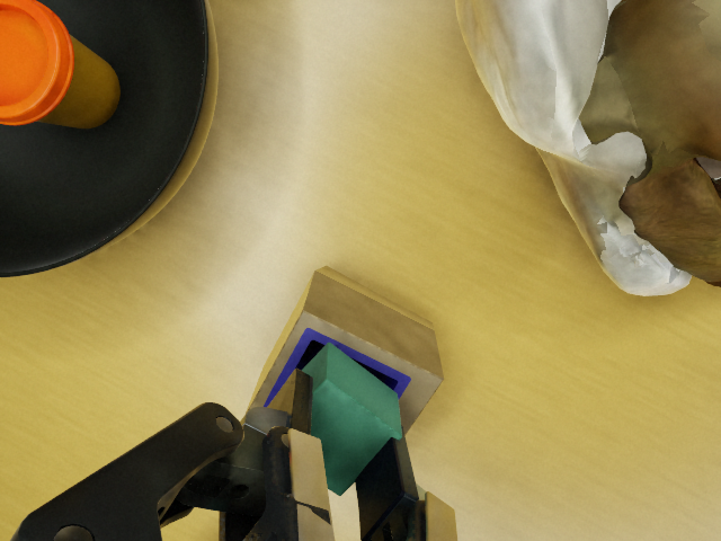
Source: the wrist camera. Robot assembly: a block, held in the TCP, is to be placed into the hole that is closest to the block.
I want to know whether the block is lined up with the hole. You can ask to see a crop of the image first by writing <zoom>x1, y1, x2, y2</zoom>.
<zoom>200, 270, 440, 510</zoom>
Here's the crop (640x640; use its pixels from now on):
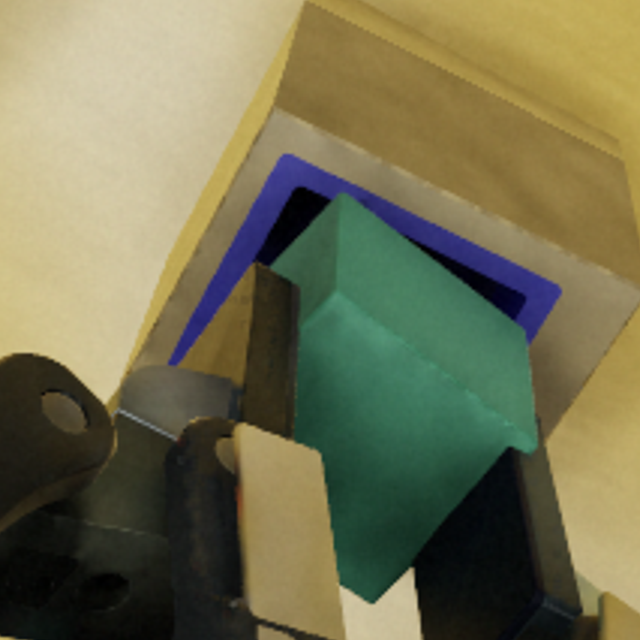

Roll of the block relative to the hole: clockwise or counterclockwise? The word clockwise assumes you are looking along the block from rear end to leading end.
clockwise

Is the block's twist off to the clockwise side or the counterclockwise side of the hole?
clockwise

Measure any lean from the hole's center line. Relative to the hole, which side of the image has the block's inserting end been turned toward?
Left

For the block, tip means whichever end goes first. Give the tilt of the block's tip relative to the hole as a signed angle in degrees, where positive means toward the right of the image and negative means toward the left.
-4°

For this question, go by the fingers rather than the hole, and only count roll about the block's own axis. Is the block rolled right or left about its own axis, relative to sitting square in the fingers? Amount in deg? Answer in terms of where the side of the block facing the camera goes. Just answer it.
right, 8°
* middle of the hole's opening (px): (359, 337)
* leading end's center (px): (360, 339)
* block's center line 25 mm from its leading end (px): (361, 454)
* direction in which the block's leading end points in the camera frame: [-0.05, -0.35, 0.93]
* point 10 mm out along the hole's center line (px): (354, 379)
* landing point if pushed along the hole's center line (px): (362, 327)
